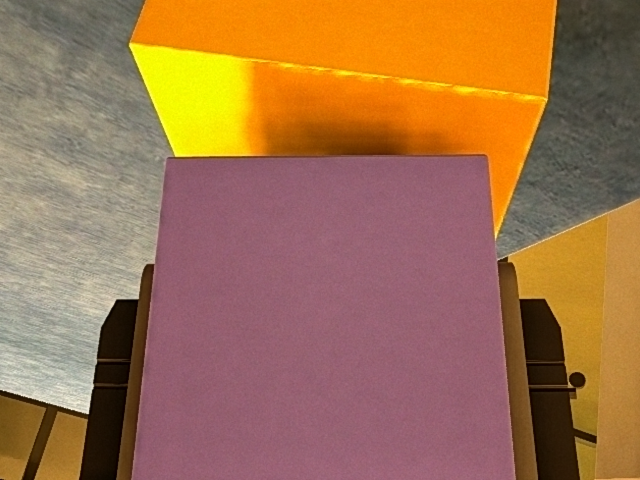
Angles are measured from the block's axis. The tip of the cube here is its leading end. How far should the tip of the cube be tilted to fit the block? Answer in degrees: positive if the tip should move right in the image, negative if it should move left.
+11°

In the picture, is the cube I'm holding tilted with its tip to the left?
Yes

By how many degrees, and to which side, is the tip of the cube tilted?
11° to the left

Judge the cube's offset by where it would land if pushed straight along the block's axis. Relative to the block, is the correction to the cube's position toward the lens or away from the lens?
Away from the lens

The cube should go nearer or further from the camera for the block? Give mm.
Further, 9.4 mm.

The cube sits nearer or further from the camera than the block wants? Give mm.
Nearer, 9.4 mm.
